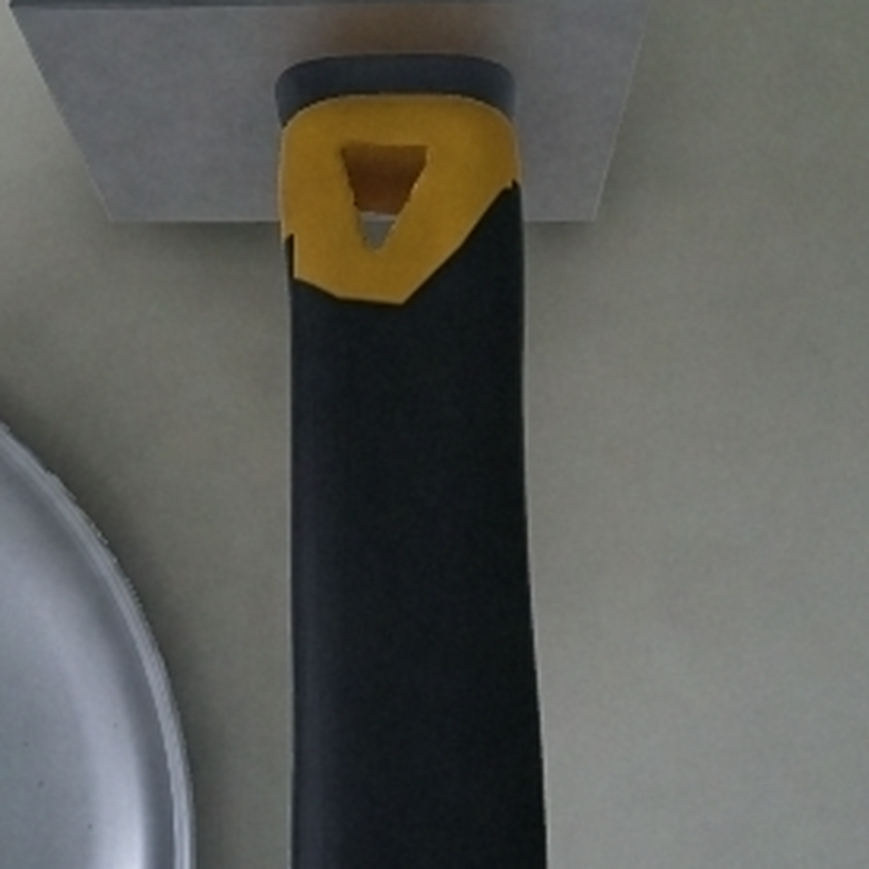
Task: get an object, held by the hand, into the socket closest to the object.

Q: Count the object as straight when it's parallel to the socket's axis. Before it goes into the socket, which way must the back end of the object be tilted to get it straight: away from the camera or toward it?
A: The back end must be tilted 6° toward the camera.
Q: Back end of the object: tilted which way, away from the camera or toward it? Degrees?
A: Away from the camera, 6°
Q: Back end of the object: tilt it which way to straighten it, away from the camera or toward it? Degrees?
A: Toward the camera, 6°
